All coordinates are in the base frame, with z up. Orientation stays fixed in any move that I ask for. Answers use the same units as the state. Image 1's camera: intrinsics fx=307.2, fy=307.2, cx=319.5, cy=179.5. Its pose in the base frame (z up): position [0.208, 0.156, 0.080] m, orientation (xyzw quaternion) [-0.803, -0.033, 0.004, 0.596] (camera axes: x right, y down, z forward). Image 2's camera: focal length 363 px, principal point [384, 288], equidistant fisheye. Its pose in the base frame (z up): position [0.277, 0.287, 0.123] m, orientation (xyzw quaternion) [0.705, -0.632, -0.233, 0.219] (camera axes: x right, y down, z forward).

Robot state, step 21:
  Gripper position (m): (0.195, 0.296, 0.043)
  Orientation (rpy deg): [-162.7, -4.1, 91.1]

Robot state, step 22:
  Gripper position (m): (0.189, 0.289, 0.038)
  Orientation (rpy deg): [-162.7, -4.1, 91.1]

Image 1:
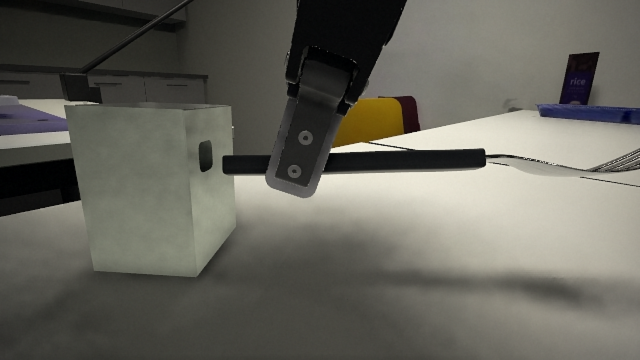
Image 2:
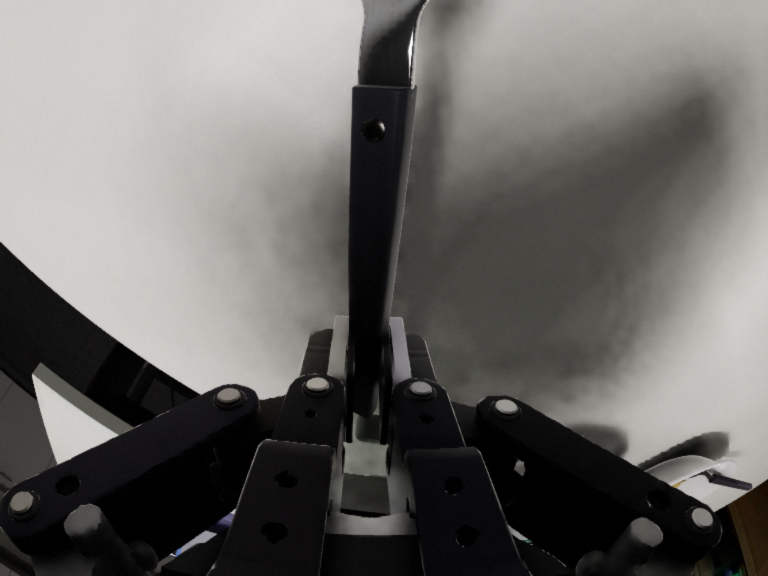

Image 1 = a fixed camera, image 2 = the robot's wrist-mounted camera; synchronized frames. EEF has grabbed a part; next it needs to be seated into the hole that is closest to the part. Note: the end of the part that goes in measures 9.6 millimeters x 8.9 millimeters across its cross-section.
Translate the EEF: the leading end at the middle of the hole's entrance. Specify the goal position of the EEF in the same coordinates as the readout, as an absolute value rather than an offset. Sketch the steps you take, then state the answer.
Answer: Now at (0.189, 0.289, 0.038)
Move by (-0.006, -0.004, 0.005)
x: 0.189 - 0.006 = 0.183
y: 0.289 - 0.004 = 0.285
z: 0.038 + 0.005 = 0.043
Final answer: (0.183, 0.285, 0.043)
